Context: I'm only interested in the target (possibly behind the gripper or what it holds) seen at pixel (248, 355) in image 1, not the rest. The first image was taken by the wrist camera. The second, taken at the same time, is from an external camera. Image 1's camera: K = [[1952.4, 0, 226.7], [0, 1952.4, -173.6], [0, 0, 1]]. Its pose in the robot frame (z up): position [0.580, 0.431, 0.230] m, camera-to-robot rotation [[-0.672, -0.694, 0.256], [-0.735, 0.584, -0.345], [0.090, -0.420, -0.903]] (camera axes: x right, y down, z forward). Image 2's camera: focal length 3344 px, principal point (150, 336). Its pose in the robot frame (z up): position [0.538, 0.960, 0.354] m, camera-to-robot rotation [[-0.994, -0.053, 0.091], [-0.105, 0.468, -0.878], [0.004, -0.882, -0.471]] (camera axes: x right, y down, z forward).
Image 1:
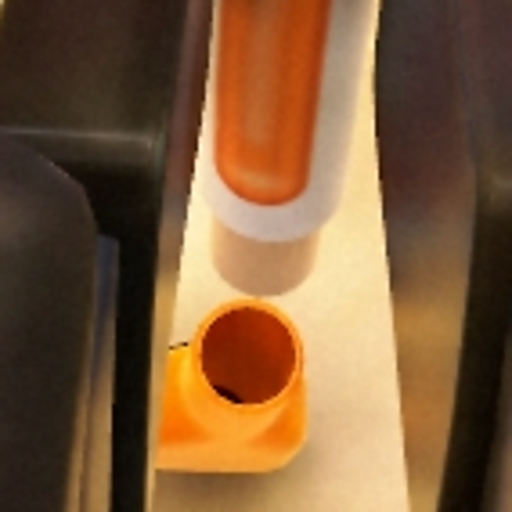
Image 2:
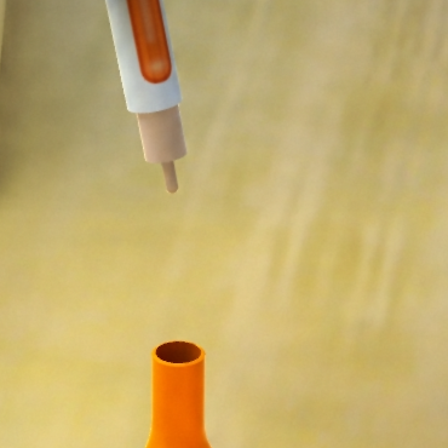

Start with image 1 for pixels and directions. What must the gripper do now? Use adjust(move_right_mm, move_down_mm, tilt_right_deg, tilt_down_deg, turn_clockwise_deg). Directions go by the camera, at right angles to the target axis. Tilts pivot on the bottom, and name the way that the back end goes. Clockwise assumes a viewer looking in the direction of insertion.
adjust(2.8, -1.2, 3, 13, 0)
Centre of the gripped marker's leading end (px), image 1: (258, 289)
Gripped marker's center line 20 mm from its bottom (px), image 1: (274, 162)
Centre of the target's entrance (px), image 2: (178, 352)
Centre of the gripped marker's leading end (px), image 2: (173, 193)
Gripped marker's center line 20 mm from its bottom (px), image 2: (154, 91)
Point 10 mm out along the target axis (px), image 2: (178, 306)
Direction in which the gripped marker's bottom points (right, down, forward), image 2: [0.18, 0.92, 0.34]
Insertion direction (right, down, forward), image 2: [0.00, 0.88, 0.47]
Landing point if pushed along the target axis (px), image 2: (171, 359)
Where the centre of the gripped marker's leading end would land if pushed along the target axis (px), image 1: (217, 369)
